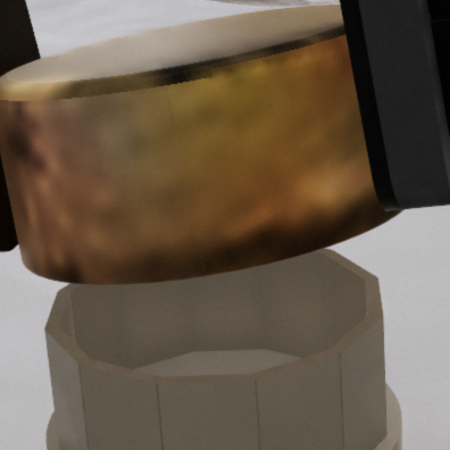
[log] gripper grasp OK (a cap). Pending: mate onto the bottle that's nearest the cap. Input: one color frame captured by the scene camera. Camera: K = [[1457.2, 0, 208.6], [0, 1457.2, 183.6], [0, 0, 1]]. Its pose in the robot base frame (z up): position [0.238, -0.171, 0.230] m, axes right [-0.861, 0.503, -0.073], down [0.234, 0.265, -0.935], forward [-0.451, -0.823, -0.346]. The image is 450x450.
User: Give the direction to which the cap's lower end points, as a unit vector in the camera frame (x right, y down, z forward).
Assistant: [0.18, 0.96, 0.21]
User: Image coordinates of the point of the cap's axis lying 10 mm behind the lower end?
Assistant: (201, 126)
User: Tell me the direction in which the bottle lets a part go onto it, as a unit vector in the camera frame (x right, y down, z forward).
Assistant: [0.07, 0.94, 0.35]
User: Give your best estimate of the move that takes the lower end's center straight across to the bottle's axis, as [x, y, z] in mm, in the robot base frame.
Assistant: [2.0, 1.3, 0.0]
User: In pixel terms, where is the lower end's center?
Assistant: (219, 221)
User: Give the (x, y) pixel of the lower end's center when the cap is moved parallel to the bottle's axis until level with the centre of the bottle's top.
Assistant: (224, 293)
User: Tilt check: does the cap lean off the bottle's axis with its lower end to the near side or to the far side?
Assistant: Near side
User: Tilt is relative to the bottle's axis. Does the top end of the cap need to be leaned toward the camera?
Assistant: Yes
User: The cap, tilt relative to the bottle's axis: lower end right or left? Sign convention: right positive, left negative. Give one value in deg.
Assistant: 6
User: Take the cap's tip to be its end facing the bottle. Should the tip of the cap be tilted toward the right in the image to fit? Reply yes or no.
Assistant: no
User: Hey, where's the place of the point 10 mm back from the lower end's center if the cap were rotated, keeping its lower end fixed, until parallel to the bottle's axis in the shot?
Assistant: (212, 128)
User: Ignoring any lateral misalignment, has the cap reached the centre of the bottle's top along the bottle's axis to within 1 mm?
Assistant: No
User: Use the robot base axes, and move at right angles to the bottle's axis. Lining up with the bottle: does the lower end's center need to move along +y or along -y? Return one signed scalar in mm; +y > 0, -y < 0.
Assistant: 1.3
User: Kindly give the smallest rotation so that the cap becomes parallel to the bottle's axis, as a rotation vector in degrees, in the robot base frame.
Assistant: [-10, -1, 0]
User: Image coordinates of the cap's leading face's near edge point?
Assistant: (221, 275)
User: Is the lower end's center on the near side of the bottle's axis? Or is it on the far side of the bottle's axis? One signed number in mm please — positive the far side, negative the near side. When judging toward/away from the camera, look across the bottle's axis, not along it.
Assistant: 2.1
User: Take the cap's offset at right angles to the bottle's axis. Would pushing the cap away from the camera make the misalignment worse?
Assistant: Yes
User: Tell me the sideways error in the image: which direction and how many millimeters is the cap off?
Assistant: Right, 1.1 mm
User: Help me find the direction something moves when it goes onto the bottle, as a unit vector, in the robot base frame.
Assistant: [0.00, 0.00, -1.00]
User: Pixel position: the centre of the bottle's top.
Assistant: (214, 302)
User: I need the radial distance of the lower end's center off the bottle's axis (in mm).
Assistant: 2.4
